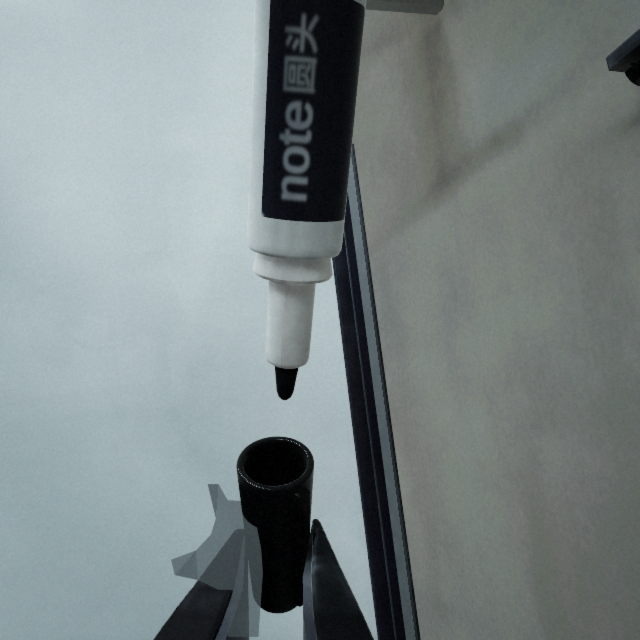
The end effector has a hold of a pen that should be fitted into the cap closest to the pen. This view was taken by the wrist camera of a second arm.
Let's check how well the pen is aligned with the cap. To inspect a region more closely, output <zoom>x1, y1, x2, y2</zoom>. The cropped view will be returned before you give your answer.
<zoom>110, 180, 450, 520</zoom>
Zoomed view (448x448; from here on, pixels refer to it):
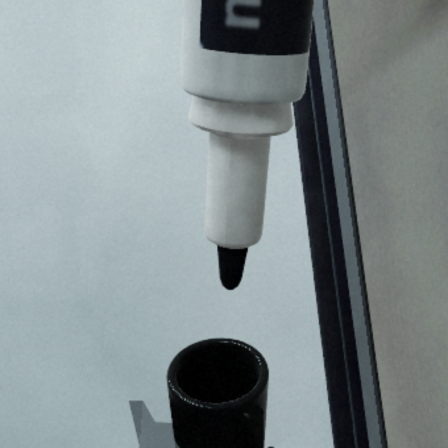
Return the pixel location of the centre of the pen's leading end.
(229, 288)
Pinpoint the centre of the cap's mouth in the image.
(217, 370)
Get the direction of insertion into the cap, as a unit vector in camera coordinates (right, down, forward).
[-0.02, 0.88, 0.47]
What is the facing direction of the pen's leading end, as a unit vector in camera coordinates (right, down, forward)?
[-0.08, 0.94, 0.32]
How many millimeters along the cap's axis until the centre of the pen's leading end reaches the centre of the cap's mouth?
13.6 mm
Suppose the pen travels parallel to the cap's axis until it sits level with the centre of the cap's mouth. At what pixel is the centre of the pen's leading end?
(230, 367)
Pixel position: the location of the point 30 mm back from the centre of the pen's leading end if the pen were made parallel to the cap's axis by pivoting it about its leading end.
(227, 70)
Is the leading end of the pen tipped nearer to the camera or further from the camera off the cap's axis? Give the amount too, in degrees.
nearer, 9°
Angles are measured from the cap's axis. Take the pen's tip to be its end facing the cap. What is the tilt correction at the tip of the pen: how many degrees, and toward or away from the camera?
9° away from the camera
